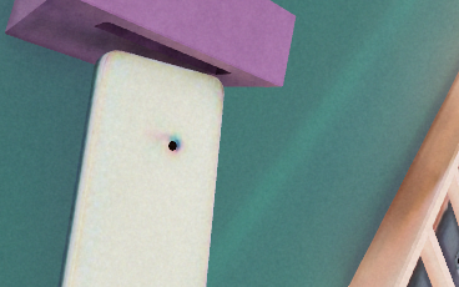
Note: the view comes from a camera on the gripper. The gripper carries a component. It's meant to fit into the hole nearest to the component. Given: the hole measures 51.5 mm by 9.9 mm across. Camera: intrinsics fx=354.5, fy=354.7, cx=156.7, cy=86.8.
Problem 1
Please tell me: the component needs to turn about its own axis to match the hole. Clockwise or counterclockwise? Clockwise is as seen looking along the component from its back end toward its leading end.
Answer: clockwise
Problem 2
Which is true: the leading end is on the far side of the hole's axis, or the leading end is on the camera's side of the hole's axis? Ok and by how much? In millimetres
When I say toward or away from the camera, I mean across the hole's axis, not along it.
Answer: 7.6 mm to the far side
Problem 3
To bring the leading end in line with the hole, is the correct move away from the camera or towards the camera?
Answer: towards
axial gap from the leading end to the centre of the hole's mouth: 2.9 mm
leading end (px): [166, 65]
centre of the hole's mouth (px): [169, 51]
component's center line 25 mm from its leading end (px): [157, 135]
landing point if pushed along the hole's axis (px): [168, 57]
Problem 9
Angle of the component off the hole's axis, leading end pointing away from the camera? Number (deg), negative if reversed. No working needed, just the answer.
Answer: 2
